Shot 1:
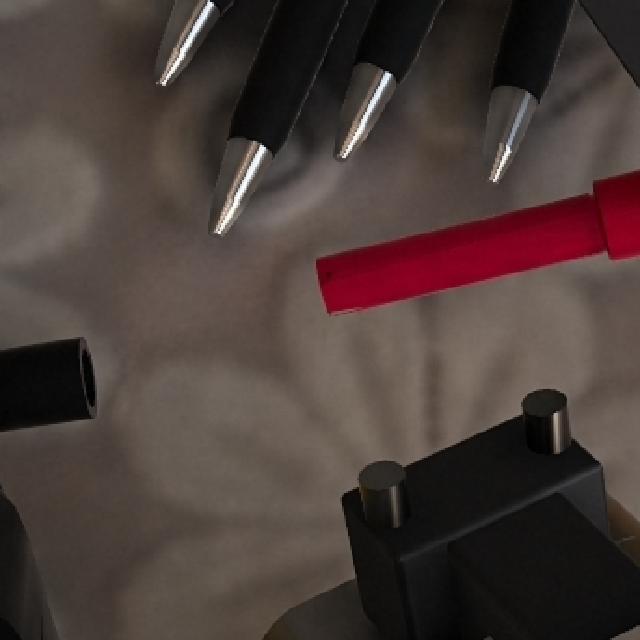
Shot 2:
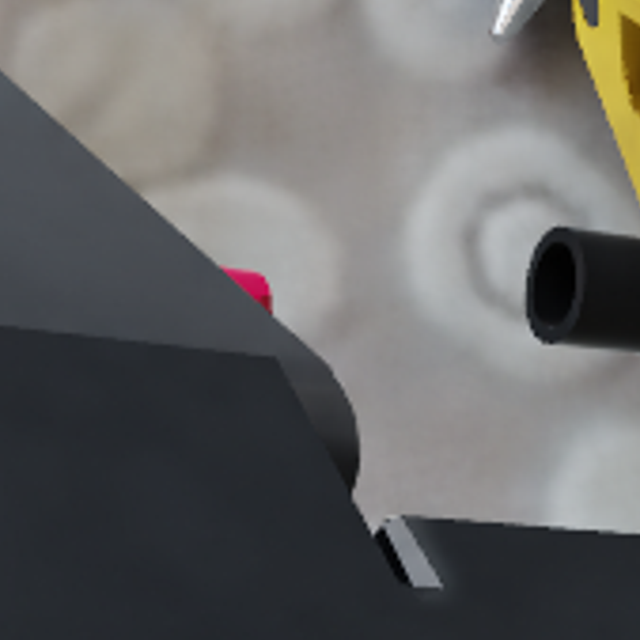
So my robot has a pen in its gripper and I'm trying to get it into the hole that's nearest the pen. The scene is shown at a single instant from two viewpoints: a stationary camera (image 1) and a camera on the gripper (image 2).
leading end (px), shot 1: (324, 287)
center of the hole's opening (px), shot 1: (88, 378)
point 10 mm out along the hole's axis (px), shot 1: (168, 366)
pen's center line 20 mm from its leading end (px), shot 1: (482, 250)
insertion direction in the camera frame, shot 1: [-0.99, 0.15, 0.00]
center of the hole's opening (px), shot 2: (553, 284)
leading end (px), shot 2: (248, 317)
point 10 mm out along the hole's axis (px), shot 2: (455, 271)
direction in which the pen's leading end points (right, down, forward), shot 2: [0.85, 0.21, 0.48]
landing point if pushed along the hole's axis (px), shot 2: (567, 354)
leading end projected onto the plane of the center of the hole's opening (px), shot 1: (81, 324)
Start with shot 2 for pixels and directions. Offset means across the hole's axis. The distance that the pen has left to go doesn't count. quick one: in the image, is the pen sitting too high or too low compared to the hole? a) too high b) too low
b
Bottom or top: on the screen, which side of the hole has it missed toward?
bottom
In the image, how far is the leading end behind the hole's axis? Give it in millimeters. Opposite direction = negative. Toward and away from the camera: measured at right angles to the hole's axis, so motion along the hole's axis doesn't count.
-3.3
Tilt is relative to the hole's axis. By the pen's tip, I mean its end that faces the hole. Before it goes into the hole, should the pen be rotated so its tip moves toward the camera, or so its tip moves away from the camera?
It should be rotated so its tip moves toward the camera.
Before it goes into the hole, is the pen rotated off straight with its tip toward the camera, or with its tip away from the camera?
It's rotated with its tip away from the camera.
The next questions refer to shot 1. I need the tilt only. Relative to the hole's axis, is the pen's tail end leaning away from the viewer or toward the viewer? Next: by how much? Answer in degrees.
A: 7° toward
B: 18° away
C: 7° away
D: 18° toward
A
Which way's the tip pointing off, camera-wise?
Away from the camera.
